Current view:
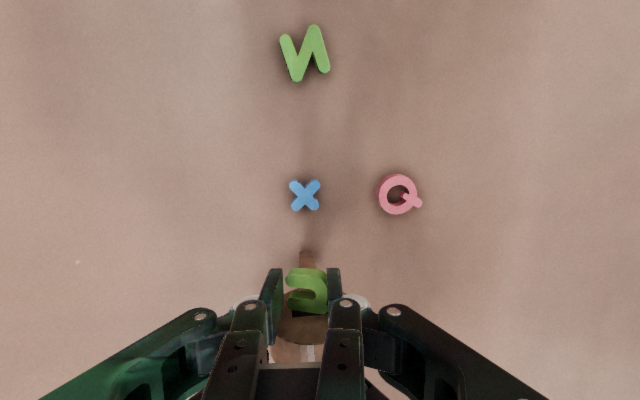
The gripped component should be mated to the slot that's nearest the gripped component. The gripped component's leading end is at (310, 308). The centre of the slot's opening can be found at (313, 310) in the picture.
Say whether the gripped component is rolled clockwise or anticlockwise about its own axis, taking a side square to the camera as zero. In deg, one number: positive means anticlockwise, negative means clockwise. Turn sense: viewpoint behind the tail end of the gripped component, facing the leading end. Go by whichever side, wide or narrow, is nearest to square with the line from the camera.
-18

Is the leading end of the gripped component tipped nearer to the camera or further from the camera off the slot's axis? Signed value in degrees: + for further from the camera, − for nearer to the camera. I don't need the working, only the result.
-1

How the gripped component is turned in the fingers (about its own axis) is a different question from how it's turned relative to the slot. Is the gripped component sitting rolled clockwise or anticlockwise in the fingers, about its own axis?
Clockwise

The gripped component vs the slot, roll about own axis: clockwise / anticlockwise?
Clockwise

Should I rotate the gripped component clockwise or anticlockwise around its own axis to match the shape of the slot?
Anticlockwise

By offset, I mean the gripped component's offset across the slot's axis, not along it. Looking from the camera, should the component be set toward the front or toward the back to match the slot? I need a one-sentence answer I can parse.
It should be set toward the back.

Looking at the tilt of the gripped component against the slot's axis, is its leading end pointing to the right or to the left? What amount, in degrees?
2° right

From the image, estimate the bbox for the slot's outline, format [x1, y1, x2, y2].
[291, 303, 335, 317]

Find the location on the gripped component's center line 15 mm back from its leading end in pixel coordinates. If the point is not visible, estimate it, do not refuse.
(308, 285)

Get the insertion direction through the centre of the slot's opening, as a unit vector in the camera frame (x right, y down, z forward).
[0.04, 0.97, 0.25]

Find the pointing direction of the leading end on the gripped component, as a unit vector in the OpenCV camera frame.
[0.07, 0.97, 0.23]

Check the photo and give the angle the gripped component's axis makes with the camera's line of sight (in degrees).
56

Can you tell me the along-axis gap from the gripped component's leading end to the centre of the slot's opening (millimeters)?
2.4

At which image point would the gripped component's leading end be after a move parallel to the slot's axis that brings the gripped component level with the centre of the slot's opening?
(310, 312)
